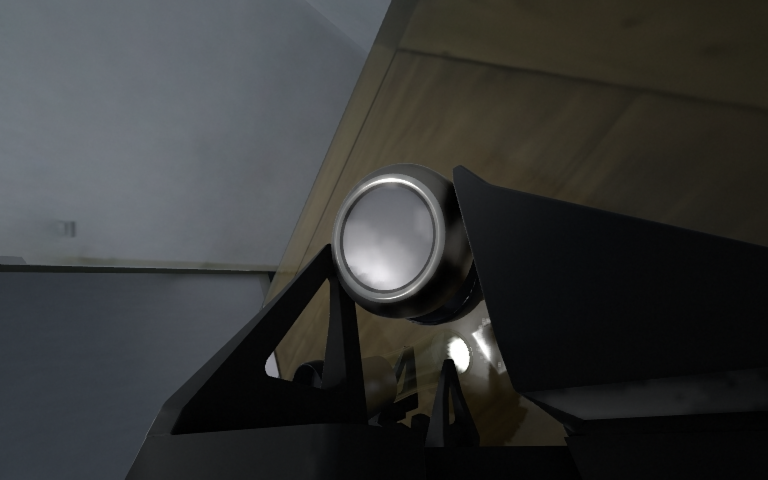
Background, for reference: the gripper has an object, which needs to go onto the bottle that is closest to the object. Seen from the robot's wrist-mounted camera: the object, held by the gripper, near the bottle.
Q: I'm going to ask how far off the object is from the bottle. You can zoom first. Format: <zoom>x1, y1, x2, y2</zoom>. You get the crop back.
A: <zoom>280, 130, 540, 390</zoom>
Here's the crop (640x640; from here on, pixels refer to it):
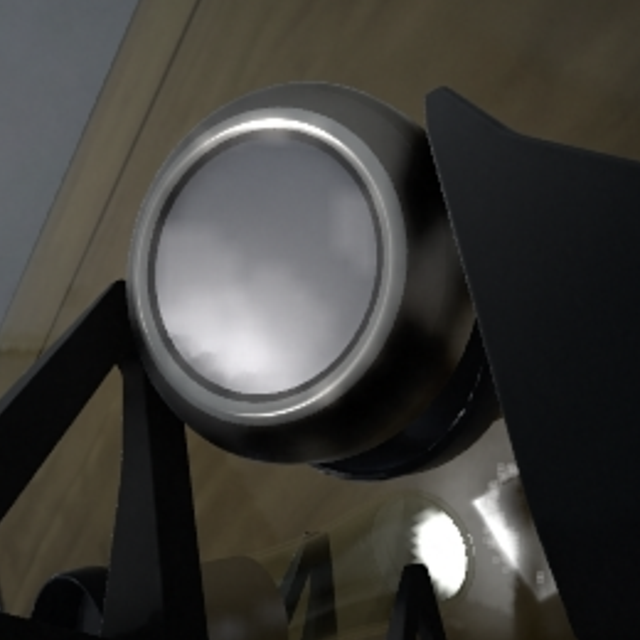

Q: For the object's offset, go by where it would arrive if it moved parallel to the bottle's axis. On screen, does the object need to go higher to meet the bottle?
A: No

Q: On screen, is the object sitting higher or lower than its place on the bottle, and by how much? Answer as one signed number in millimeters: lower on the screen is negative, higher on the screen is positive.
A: +6.9 mm

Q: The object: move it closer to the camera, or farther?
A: Closer

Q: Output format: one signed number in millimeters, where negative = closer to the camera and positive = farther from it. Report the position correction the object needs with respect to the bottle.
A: -1.6

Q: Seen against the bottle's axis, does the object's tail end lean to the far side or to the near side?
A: near side

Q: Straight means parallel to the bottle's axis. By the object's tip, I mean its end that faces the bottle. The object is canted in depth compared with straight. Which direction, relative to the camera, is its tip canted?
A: Away from the camera
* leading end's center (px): (289, 271)
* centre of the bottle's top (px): (343, 317)
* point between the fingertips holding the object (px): (272, 224)
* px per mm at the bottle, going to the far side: 4.2
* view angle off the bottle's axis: 38°
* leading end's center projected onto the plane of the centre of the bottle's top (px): (340, 280)
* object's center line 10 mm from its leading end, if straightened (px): (248, 265)
